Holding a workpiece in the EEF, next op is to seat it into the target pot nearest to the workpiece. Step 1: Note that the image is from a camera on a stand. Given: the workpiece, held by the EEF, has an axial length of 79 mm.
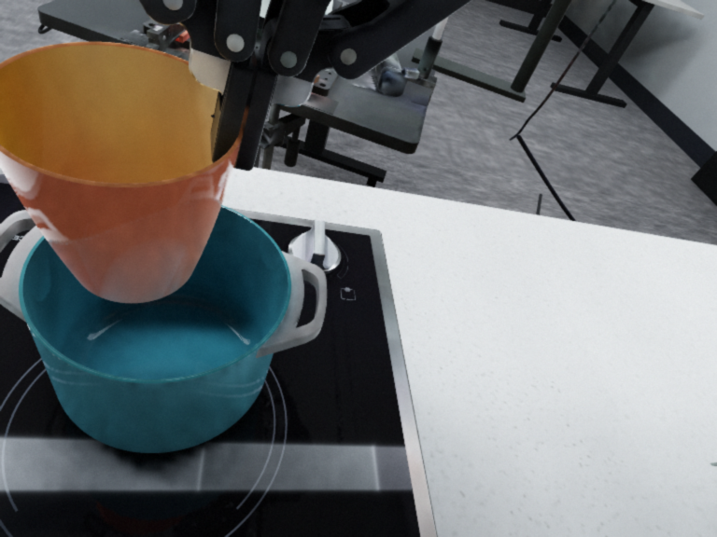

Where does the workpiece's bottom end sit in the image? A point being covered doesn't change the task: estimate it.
[137, 258]
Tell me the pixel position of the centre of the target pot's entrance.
[167, 272]
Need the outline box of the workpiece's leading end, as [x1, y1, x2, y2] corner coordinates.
[72, 218, 196, 305]
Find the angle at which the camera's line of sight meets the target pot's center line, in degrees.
43 degrees
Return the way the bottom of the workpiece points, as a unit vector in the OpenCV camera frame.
[-0.27, 0.63, 0.73]
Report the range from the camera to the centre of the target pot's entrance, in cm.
23.6 cm
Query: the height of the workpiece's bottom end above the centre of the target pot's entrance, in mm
4.3 mm
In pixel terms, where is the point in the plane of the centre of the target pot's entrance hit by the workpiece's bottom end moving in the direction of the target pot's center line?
[137, 265]
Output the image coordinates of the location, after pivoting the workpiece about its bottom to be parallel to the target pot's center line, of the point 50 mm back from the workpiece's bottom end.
[130, 166]
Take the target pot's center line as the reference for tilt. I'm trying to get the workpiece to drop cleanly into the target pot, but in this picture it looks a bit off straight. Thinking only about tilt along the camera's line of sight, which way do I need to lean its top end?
Away from the camera
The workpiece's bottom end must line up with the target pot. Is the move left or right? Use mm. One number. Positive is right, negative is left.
12.6
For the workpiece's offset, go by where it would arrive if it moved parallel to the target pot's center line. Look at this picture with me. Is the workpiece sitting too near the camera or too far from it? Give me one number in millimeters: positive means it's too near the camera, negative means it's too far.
-5.0 mm
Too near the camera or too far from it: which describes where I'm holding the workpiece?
Too far from it.
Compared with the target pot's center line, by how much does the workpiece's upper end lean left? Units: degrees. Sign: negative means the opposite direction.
1
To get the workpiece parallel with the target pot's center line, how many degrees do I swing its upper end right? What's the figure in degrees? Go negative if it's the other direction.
1
